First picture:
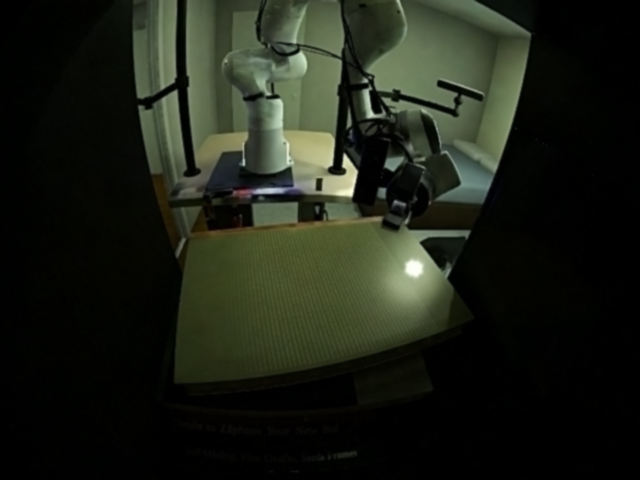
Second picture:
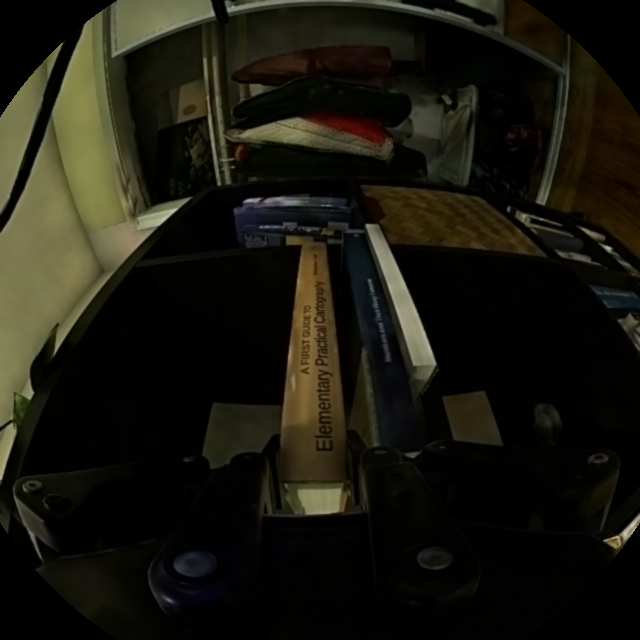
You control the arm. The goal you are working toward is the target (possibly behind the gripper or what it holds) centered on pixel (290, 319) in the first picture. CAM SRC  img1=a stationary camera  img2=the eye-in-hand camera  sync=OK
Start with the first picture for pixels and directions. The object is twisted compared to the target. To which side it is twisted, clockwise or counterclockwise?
Counterclockwise
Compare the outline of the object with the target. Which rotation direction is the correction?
Clockwise
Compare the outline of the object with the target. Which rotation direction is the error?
Counterclockwise
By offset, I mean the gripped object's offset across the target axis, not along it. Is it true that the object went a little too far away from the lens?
Yes
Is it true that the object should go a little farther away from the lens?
No
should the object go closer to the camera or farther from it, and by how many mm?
closer to the camera, 19.1 mm
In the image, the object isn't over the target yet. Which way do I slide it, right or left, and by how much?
Left, 24.5 mm
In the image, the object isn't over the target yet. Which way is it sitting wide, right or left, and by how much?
Right, 24.5 mm
